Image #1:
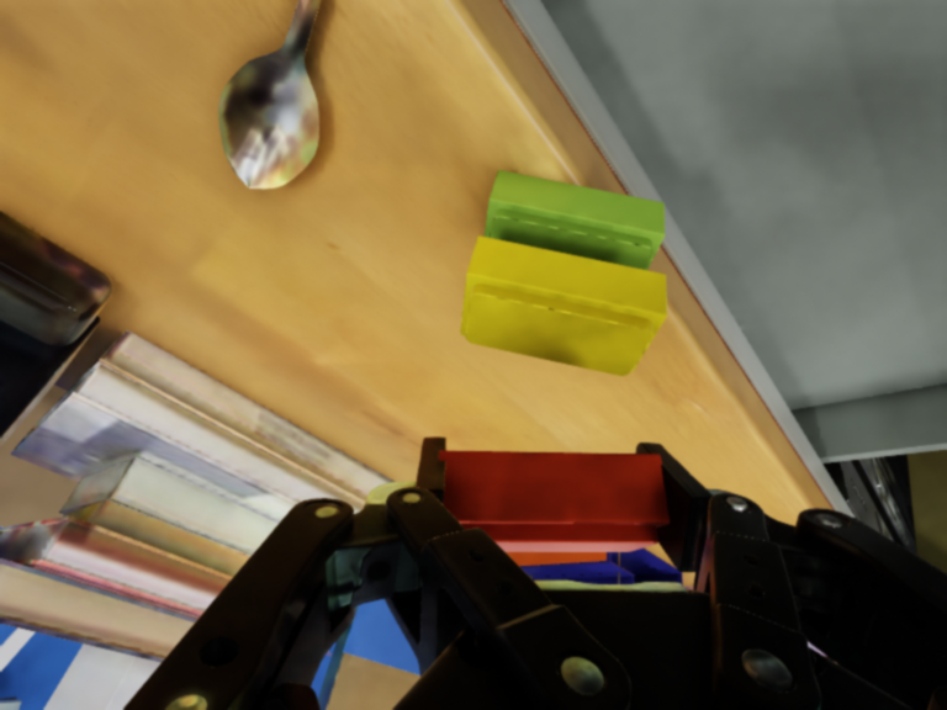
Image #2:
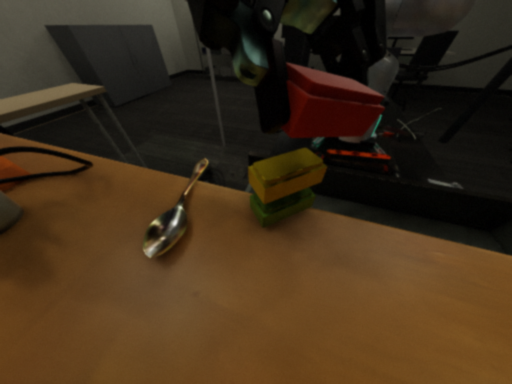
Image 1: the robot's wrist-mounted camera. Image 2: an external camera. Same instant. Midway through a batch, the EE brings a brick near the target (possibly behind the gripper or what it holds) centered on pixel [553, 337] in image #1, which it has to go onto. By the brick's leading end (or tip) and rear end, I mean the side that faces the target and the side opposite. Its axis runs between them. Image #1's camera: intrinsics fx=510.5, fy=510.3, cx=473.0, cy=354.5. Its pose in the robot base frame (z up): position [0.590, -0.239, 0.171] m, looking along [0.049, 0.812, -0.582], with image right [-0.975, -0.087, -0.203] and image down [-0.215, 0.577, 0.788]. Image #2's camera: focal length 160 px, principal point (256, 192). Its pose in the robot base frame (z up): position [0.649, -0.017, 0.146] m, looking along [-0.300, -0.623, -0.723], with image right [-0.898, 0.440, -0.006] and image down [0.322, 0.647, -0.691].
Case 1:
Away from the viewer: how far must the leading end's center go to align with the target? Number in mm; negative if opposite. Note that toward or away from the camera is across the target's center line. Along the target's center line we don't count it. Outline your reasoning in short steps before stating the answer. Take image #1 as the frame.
Image #1: leading end at (541, 465), target at (553, 337)
Image #2: leading end at (315, 123), target at (288, 162)
Let g be the gap along the axis, d the offset away from image #1's camera, and s the offset to the right in image #1
s ≈ 1.8 mm
In image #1 it looks 40.0 mm out along the axis: 0.77 g + 0.63 d = 40.0
In image #2 it looks 26.5 mm out along the axis: 0.82 g - 0.39 d + 0.42 s = 26.5
Solving: g = 39.0 mm, d = 15.9 mm
=> -15.9
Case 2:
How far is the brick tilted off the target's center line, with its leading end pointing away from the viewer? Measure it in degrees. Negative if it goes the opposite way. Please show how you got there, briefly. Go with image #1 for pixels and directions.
If it were straight, the brick would be seen about 65° from end-on
It's seen about 76° from end-on
Its rear end leans 76 - 65 = 11° away from the viewer, so its leading end points toward the viewer
=> -11
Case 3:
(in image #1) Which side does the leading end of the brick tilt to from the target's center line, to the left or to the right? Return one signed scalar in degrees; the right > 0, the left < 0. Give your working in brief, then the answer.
Leading end at (541, 465)
20 mm back along its center line: (545, 533)
If it were straight, that would be at (532, 529)
The difference has a component of 13.7 px to the right
At about 3.5 px/mm, that's 13.7 / 3.5 = 3.9 mm
Its rear end leans asin(3.9 / 20) = 11° that way, so its leading end points to the left
=> -11
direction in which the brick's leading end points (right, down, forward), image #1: [0.00, -0.89, 0.45]
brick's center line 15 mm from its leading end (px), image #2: (329, 98)
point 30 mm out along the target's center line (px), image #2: (294, 128)
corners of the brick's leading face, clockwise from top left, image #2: (262, 107), (331, 113), (362, 136), (289, 138)
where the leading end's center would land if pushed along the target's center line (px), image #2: (303, 170)
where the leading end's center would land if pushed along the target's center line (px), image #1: (554, 365)
